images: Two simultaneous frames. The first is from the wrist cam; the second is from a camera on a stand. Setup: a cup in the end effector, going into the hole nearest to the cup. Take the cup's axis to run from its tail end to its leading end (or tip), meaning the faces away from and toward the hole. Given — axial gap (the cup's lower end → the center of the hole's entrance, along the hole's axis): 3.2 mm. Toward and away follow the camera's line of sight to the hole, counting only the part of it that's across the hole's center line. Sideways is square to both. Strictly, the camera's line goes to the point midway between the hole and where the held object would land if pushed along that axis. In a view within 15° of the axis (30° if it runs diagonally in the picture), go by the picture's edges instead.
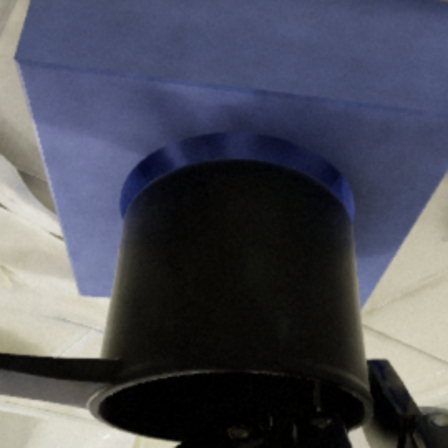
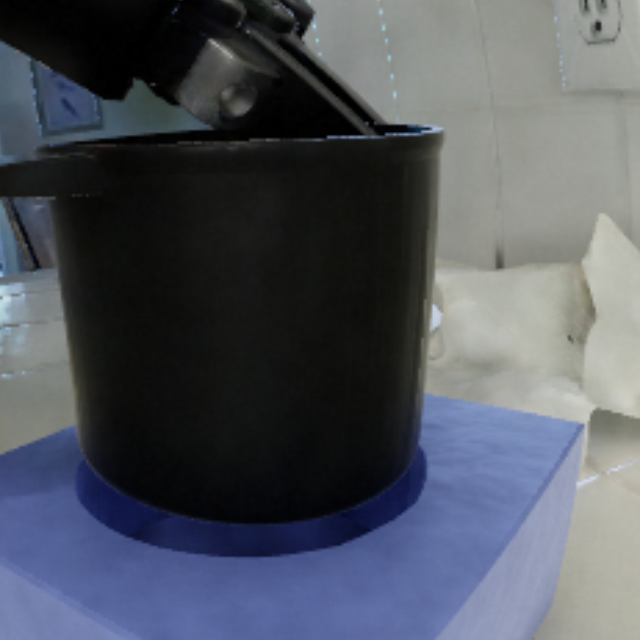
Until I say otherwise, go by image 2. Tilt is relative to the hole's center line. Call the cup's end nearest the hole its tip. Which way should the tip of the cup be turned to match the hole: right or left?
Right
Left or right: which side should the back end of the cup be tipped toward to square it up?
Left
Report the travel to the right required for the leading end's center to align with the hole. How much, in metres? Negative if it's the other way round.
0.0007
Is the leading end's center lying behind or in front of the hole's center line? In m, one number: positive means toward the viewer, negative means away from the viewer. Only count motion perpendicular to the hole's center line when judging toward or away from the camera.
-0.0005
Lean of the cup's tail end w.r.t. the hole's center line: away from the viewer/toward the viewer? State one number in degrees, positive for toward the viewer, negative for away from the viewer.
1
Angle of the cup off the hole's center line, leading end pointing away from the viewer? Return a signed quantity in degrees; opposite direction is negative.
1
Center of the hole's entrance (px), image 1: (238, 221)
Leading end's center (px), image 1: (238, 227)
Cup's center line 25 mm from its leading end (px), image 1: (238, 297)
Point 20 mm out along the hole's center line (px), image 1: (237, 273)
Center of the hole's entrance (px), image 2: (252, 463)
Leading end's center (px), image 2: (249, 448)
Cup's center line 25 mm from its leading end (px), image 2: (251, 327)
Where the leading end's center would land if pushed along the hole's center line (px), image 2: (249, 462)
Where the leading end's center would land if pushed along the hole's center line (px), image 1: (238, 219)
